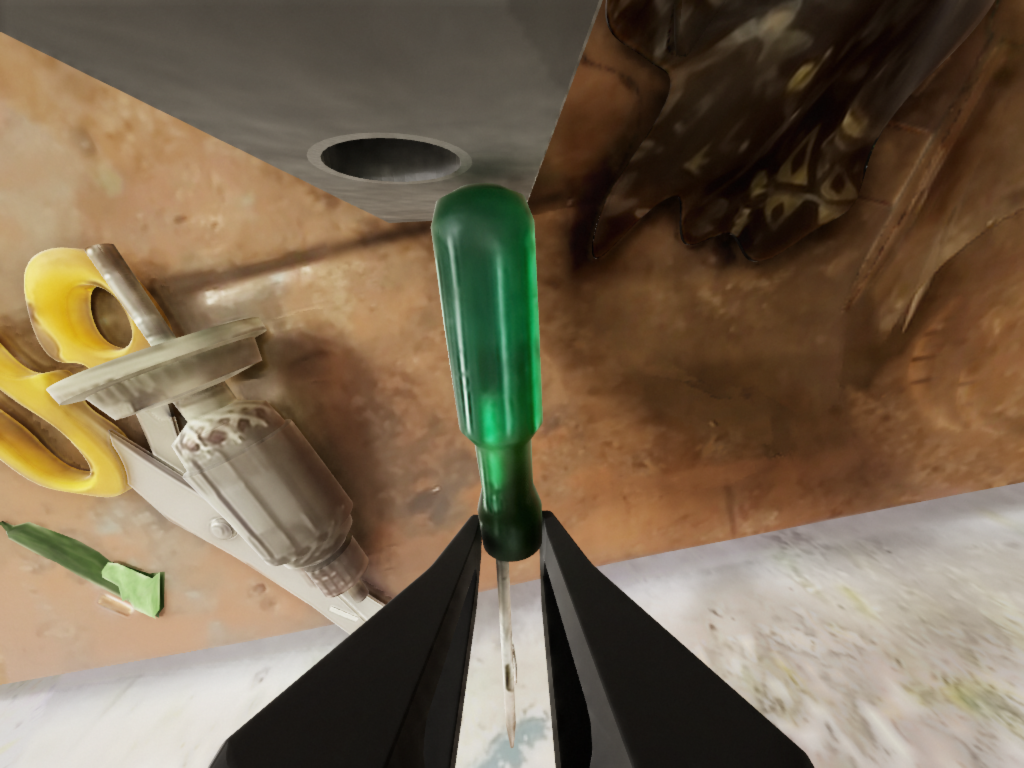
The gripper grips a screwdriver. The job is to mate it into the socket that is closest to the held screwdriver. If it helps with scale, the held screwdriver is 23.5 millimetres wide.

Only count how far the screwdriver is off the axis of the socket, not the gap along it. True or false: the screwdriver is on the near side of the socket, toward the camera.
False

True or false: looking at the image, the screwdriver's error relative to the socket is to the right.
True

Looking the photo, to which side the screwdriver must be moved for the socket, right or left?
Left
